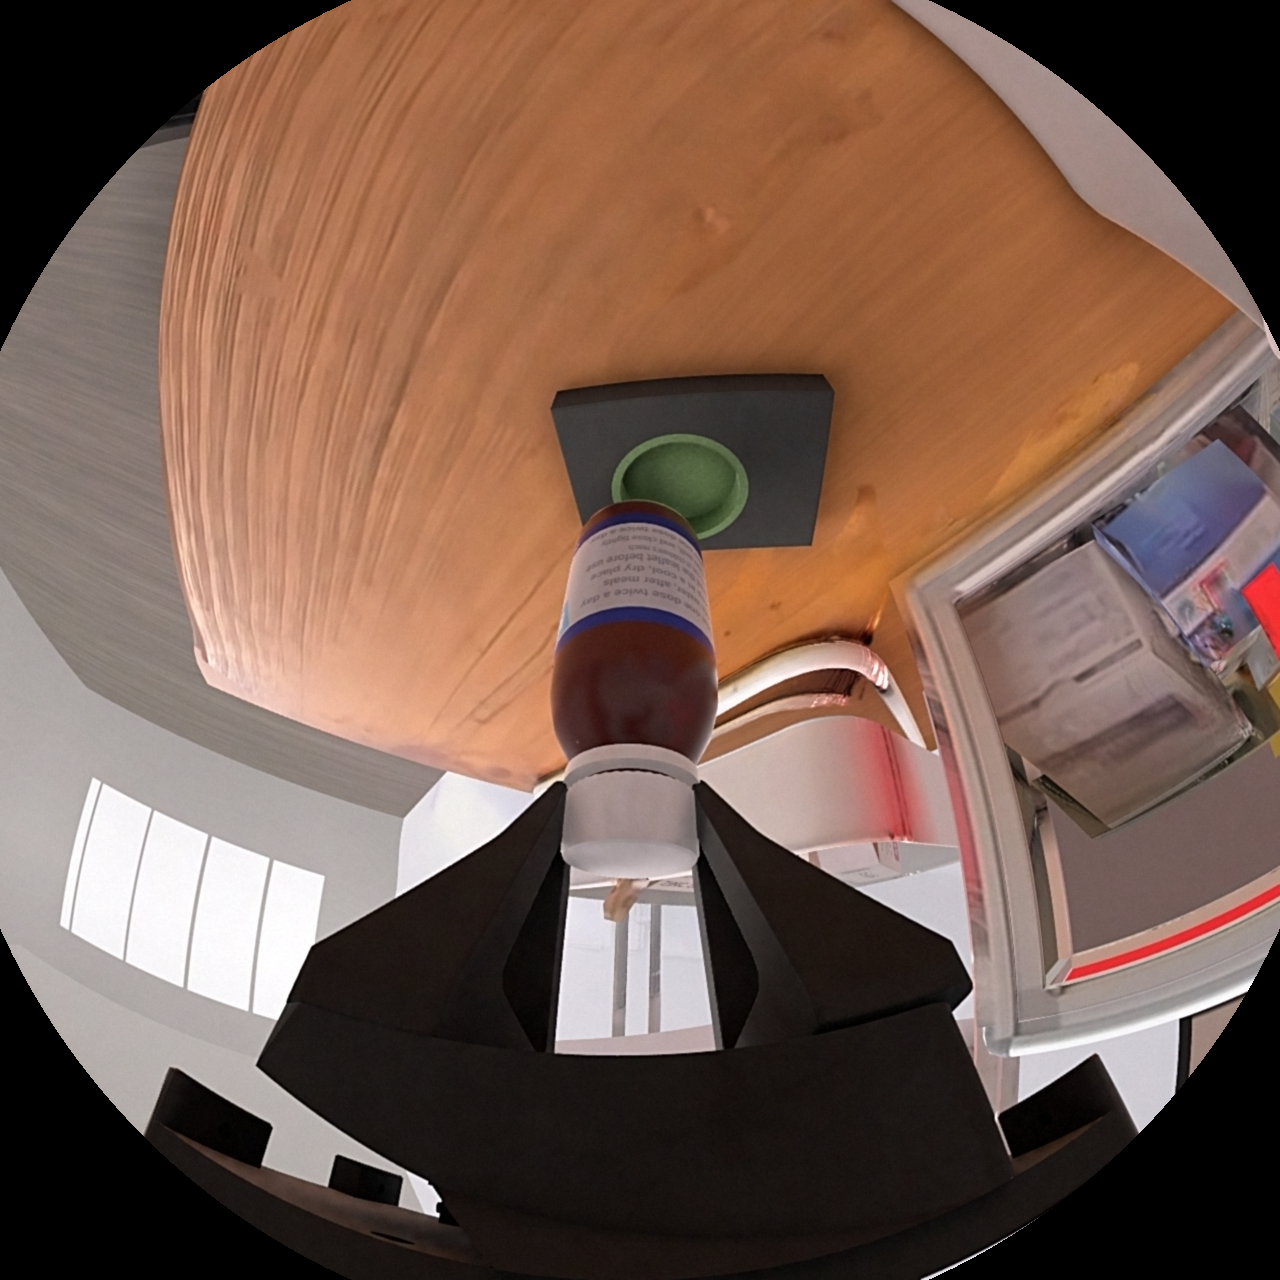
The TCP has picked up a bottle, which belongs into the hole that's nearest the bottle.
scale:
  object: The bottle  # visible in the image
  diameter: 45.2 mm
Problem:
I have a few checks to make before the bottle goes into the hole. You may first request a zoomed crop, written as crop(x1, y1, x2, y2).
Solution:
crop(270, 320, 940, 990)
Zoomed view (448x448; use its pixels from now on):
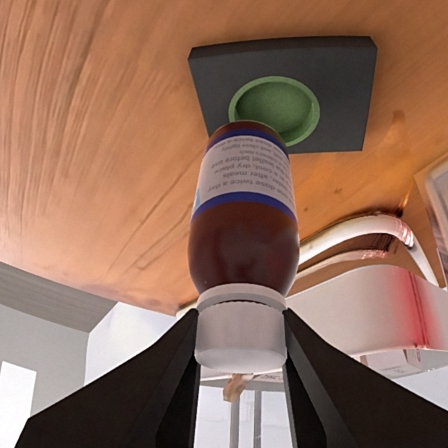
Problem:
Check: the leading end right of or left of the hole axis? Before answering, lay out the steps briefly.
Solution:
Leading end at [246, 152], hole at [274, 115]
Gap along the axis ≈ 29.8 mm
Pushed straight in, it lands at [247, 119]
Its miss has a component of 26.9 px left
Scale that way ≈ 1.66 px/mm
Offset = 26.9 / 1.66 = 16.2 mm
Final answer: left
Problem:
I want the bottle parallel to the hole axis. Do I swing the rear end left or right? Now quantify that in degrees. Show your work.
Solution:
Leading end at [246, 152]
50 mm back along its center line: [244, 220]
If it were straight, that would be at [243, 230]
The difference has a component of 1.8 px right
At about 2.27 px/mm, that's 1.8 / 2.27 = 0.8 mm
Its rear end leans asin(0.8 / 50) = 1° that way, so its leading end points left
Final answer: 1° left
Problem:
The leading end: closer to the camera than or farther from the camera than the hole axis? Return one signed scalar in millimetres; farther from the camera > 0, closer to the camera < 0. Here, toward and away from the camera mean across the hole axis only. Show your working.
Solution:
Leading end at [246, 152], hole at [274, 115]
Gap along the axis ≈ 29.8 mm
Pushed straight in, it lands at [247, 119]
Its miss has a component of 3.8 px farther from the camera
Scale that way ≈ 1.29 px/mm
Offset = 3.8 / 1.29 = 2.9 mm
Final answer: 2.9
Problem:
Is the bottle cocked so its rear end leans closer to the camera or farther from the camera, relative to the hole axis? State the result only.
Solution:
closer
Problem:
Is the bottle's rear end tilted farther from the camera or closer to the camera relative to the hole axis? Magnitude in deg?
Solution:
8° closer
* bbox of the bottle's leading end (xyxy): [207, 118, 285, 182]
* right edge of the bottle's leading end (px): [285, 152]
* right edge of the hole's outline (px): [314, 115]
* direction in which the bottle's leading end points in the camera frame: [0.01, -0.72, 0.69]
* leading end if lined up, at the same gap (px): [276, 148]
